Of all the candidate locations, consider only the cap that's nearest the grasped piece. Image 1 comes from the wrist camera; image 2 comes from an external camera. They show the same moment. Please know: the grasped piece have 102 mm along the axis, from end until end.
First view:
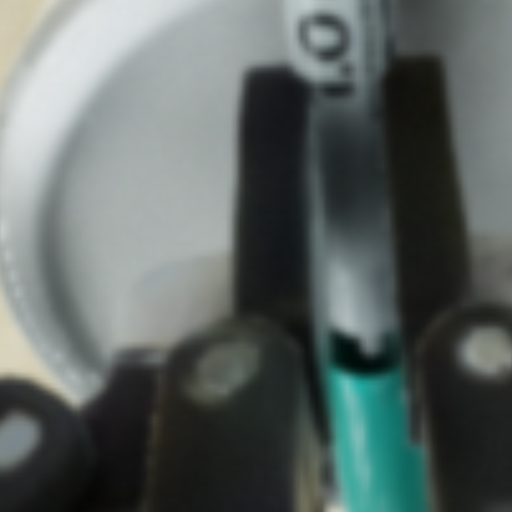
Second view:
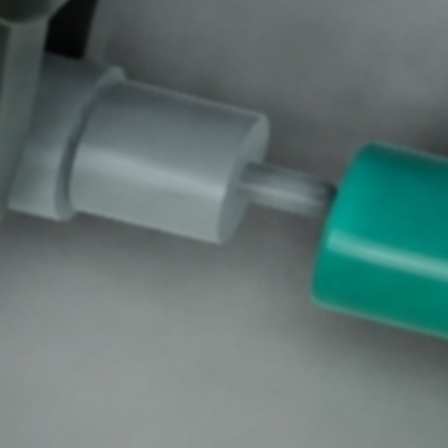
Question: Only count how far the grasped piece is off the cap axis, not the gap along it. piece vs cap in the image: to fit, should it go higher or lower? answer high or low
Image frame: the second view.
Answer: low

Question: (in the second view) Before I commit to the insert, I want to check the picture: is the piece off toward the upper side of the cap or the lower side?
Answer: It's off toward the upper side in the picture.

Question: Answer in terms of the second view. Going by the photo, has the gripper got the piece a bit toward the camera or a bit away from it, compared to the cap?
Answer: A bit toward the camera, 1.4 mm.
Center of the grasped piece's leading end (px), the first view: (372, 352)
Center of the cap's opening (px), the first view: (369, 345)
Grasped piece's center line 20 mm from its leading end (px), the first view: (359, 221)
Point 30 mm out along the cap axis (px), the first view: (348, 142)
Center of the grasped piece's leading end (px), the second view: (338, 203)
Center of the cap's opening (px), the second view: (340, 220)
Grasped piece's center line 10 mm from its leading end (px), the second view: (194, 167)
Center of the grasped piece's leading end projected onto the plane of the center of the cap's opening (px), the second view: (343, 204)
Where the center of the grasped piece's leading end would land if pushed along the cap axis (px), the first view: (372, 354)

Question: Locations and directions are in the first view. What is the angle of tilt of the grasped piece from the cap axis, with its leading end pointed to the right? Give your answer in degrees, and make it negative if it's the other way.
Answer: 0

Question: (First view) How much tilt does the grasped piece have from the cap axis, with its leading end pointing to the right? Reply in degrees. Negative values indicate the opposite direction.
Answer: 0

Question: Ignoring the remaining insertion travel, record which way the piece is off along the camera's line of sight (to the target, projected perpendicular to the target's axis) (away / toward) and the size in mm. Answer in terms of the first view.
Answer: Toward, 1.8 mm

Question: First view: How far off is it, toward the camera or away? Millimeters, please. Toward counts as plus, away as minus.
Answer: +1.8 mm
